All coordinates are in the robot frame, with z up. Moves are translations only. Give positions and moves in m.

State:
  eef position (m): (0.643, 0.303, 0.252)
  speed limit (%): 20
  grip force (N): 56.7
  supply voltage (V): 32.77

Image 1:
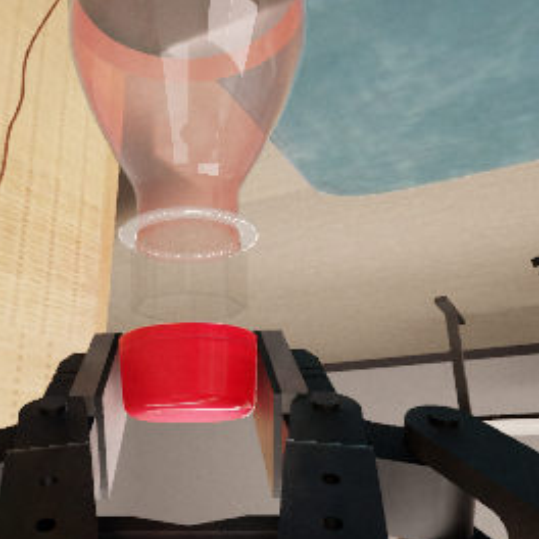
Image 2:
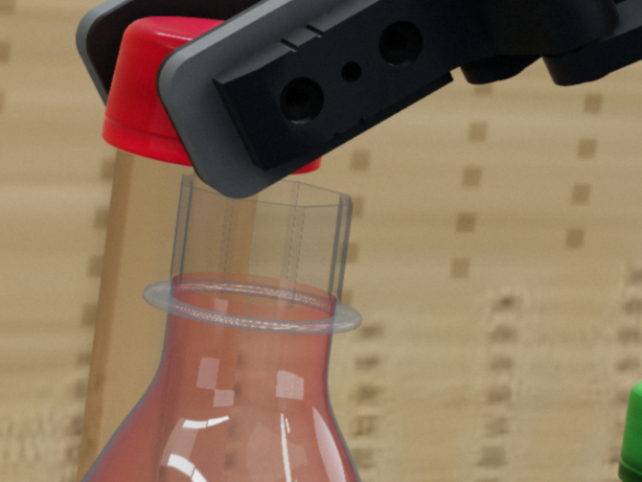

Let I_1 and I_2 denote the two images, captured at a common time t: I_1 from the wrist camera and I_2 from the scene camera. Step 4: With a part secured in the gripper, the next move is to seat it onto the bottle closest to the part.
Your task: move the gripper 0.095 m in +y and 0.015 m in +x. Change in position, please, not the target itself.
(0.015, 0.095, 0.000)
